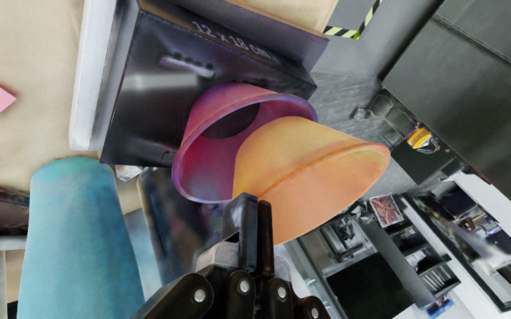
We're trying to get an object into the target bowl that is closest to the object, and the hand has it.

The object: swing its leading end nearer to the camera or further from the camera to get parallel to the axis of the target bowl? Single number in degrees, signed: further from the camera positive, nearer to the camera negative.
1

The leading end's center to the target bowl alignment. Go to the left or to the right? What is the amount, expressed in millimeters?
left, 19.7 mm

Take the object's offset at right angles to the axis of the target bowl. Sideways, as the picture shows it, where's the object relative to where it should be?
Too far right

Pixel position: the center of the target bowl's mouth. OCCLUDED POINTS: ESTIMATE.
[250, 158]

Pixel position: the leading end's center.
[272, 145]

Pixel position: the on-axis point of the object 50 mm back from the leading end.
[306, 199]

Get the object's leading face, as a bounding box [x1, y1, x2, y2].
[235, 114, 308, 171]

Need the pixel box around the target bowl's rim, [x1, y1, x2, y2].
[178, 100, 313, 200]

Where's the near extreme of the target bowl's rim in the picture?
[222, 116]

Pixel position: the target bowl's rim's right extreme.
[313, 121]

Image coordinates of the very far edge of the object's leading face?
[281, 162]

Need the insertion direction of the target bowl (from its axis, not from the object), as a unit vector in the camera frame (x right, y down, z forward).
[-0.42, -0.74, 0.53]

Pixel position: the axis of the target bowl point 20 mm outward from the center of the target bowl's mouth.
[261, 178]

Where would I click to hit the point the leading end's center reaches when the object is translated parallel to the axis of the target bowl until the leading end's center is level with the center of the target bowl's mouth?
[272, 144]

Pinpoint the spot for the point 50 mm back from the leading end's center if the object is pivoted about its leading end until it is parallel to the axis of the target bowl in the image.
[306, 198]
